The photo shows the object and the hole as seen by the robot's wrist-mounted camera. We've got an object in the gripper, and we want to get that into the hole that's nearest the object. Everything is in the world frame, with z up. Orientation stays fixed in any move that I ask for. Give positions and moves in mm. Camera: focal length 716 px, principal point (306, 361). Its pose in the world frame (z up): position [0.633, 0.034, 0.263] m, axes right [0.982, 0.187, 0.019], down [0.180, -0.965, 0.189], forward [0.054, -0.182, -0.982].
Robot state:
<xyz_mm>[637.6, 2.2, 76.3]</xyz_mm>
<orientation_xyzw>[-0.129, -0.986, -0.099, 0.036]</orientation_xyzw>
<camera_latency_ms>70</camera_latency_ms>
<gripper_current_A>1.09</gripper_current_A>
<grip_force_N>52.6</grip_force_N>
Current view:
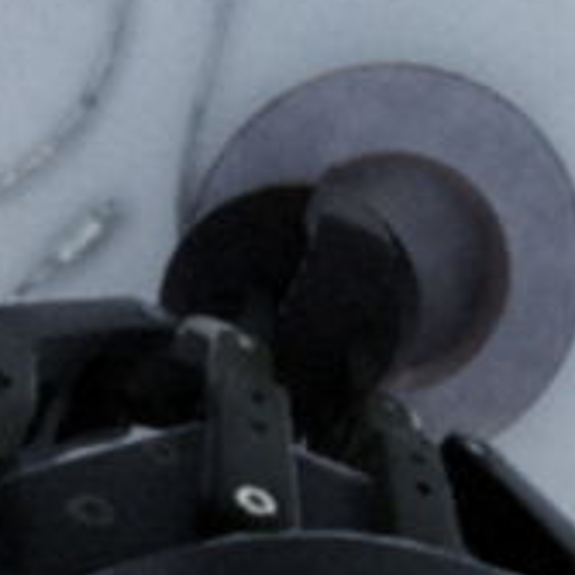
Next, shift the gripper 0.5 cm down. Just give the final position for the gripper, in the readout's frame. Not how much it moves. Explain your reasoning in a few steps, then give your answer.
Now at [637.6, 2.2, 76.3]
Move by [0.0, 0.0, -5.0]
x: 637.6 + 0.0 = 637.6
y: 2.2 + 0.0 = 2.2
z: 76.3 - 5.0 = 71.3
=> [637.6, 2.2, 71.3]
